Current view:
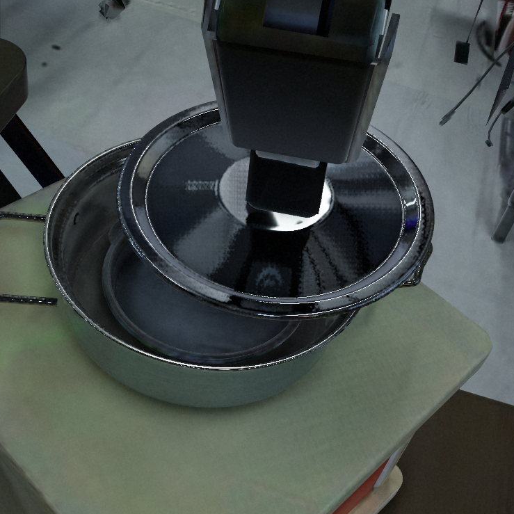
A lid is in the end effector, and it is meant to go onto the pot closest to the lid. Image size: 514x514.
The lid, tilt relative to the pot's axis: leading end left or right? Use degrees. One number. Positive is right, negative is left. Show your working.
Leading end at (275, 199)
10 mm back along its center line: (278, 175)
If it were straight, that would be at (280, 174)
The difference has a component of 2.5 px left
At about 3.29 px/mm, that's 2.5 / 3.29 = 0.8 mm
Its upper end leans asin(0.8 / 10) = 5° that way, so its leading end points right
Final answer: 5
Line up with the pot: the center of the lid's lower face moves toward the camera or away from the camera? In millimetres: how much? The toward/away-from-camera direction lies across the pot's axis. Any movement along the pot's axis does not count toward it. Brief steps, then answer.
Leading end at (275, 199), pot at (211, 234)
Gap along the axis ≈ 5.1 mm
Pushed straight on, it lands at (272, 210)
Its miss has a component of 35.6 px away from the camera
Scale that way ≈ 2.2 px/mm
Offset = 35.6 / 2.2 = 16.2 mm
Final answer: 16.2 mm toward
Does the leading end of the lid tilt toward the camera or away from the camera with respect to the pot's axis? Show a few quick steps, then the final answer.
If it were straight, the lid would be seen about 49° from end-on
It's seen about 47° from end-on
Its upper end leans 49 - 47 = 2° toward the camera, so its leading end points away from the camera
Final answer: away
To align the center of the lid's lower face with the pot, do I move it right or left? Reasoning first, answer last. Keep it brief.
Leading end at (275, 199), pot at (211, 234)
Gap along the axis ≈ 5.1 mm
Pushed straight on, it lands at (272, 210)
Its miss has a component of 54.3 px right
Scale that way ≈ 3.21 px/mm
Offset = 54.3 / 3.21 = 16.9 mm
Final answer: left
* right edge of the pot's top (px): (373, 268)
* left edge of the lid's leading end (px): (141, 179)
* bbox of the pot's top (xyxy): [44, 132, 372, 370]
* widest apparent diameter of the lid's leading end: 276 px
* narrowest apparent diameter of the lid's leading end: 189 px
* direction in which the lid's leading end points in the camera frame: [-0.06, 0.67, 0.74]
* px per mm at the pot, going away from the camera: 2.3
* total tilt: 5°
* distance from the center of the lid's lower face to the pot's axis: 23.4 mm
